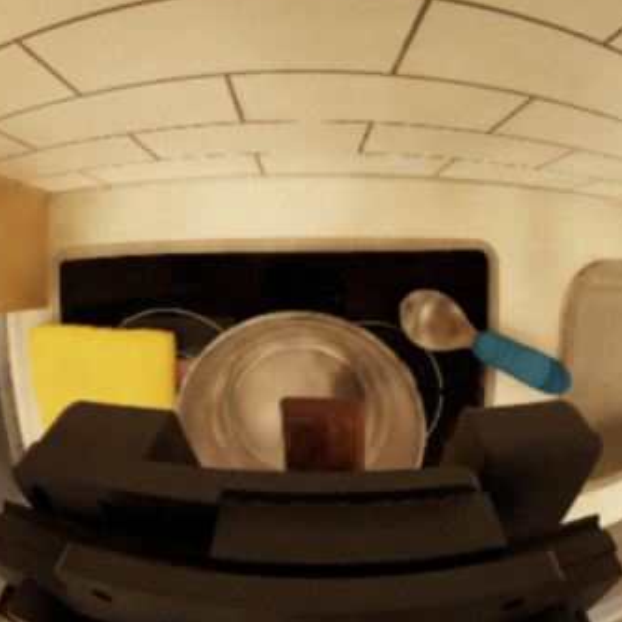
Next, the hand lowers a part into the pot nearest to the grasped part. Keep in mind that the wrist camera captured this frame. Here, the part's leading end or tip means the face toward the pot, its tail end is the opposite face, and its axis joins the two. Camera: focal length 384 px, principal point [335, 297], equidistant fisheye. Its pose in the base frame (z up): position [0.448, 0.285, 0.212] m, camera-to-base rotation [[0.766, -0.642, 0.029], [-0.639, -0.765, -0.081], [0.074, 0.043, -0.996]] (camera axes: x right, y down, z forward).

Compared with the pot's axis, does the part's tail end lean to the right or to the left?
Left

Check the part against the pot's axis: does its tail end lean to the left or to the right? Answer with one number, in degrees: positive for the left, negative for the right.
8

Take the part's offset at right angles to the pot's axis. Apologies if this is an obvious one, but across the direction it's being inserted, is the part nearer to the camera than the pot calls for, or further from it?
further

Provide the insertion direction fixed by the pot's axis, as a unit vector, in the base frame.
[0.00, 0.00, -1.00]

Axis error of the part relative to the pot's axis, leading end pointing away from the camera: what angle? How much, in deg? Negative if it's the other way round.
-2

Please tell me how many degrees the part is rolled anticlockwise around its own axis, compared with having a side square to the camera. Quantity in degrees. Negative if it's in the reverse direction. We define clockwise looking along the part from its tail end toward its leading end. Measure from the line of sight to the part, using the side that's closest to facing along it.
11

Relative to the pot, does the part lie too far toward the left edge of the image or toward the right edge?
It lies too far toward the right edge.

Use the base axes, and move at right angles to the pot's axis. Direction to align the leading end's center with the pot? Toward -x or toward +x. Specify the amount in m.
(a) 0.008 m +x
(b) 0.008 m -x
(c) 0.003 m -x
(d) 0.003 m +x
c

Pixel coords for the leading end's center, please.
[324, 473]

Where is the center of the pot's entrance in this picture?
[299, 444]

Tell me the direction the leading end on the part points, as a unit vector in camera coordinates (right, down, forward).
[0.07, -0.08, 0.99]

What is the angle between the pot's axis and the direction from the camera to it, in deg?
24

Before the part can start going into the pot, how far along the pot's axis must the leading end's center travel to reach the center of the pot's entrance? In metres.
0.013 m

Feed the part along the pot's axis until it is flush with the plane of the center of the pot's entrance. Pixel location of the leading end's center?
[323, 460]

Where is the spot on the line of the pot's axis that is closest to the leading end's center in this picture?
[298, 457]

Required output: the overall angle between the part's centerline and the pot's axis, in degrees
9
